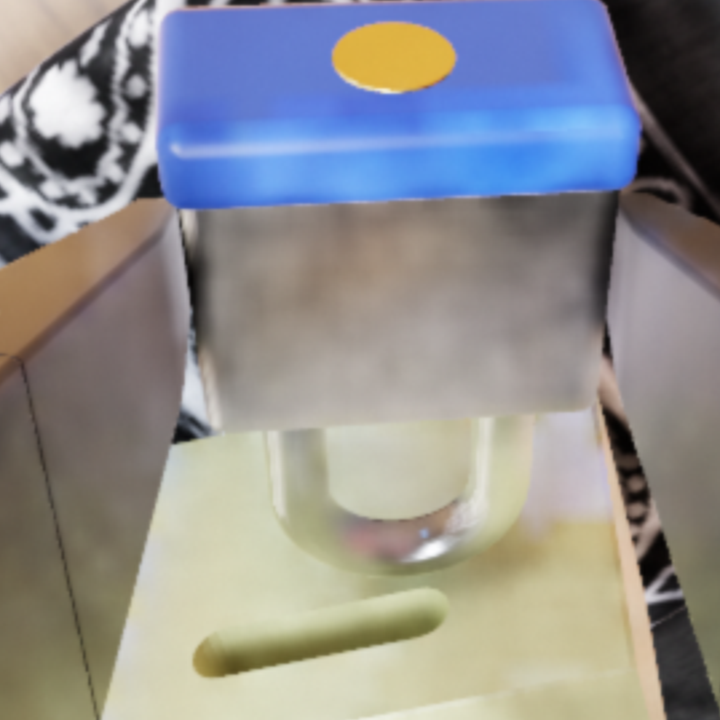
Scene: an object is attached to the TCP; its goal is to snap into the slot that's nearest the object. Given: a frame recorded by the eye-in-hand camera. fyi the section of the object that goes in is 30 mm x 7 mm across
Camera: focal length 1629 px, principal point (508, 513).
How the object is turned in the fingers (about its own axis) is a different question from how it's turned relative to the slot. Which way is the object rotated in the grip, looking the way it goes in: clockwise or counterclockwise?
counterclockwise
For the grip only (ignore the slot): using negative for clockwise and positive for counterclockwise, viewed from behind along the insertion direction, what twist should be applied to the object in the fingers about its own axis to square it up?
-3°
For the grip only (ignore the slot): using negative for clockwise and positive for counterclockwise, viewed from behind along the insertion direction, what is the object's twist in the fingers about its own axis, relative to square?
3°
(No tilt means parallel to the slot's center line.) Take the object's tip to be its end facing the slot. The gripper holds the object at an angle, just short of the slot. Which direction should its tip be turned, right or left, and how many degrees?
Right, 11 degrees
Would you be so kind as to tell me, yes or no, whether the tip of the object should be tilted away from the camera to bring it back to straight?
No
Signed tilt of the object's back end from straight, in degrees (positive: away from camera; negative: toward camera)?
-15°
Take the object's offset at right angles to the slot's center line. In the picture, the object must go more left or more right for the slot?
More left
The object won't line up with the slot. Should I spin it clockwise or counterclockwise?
Spin it 4° clockwise.
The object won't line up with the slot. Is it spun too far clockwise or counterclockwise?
It's spun 4° too far counterclockwise.
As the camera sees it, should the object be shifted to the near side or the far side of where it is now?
the near side
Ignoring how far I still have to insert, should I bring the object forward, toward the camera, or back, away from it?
I should bring it forward.
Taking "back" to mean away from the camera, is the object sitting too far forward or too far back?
too far back
